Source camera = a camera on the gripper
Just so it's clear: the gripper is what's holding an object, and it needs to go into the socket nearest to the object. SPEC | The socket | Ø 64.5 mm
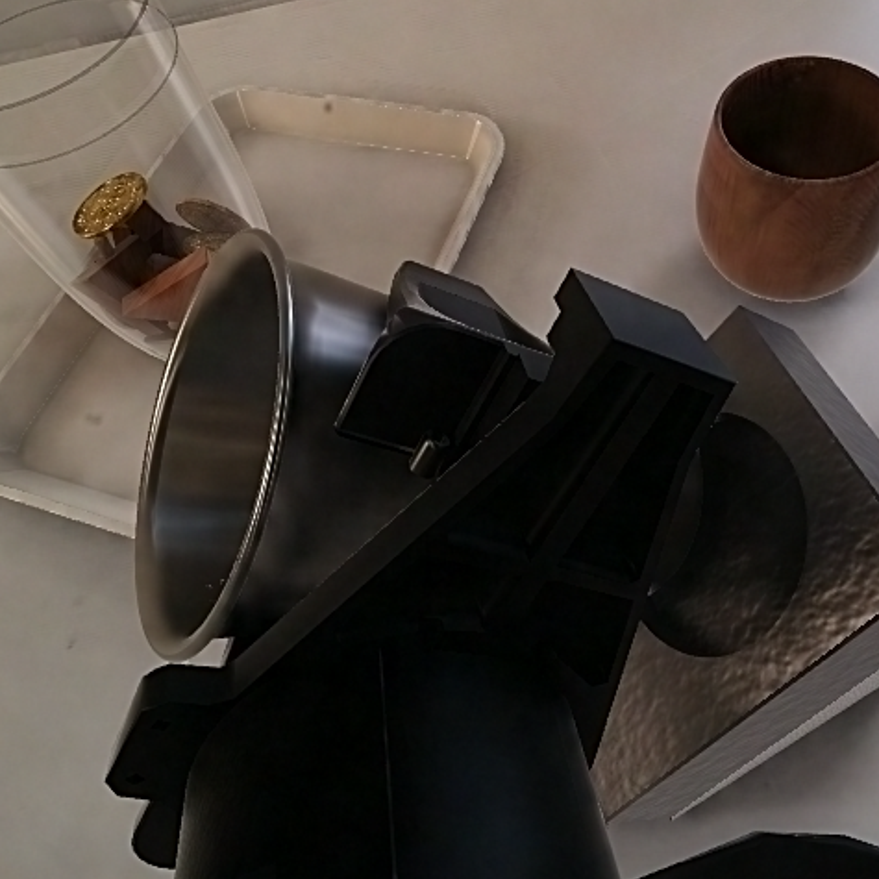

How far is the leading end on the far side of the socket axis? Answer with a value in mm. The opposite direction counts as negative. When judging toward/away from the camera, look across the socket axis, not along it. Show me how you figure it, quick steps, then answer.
Leading end at (625,491), socket at (701,529)
Gap along the axis ≈ 3.1 mm
Pushed straight in, it lands at (633,492)
Its miss has a component of 73.8 px farther from the camera
Scale that way ≈ 2.66 px/mm
Offset = 73.8 / 2.66 = 27.7 mm
=> 27.7
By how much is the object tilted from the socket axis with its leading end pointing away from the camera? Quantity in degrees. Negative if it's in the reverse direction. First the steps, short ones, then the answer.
Leading end at (625,491)
50 mm back along its center line: (487,472)
If it were straight, that would be at (491,461)
The difference has a component of 2.3 px farther from the camera
At about 2.22 px/mm, that's 2.3 / 2.22 = 1.0 mm
Its back end leans asin(1.0 / 50) = 1° that way, so its leading end points closer to the camera
=> -1
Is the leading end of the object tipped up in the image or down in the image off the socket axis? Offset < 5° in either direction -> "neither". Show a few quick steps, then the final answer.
Leading end at (625,491)
50 mm back along its center line: (487,472)
If it were straight, that would be at (491,461)
The difference has a component of 11.7 px down in the image
At about 3.88 px/mm, that's 11.7 / 3.88 = 3.0 mm
Its back end leans asin(3.0 / 50) = 3° that way, so its leading end points up in the image
=> neither
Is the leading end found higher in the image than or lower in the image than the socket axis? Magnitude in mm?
higher, 5.9 mm
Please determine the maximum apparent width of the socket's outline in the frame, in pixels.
246 px
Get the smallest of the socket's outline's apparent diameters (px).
190 px
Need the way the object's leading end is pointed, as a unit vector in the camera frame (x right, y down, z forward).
[0.80, 0.21, 0.57]
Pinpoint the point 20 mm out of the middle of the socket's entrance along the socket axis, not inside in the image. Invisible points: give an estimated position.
(651,518)
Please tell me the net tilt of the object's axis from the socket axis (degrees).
4°
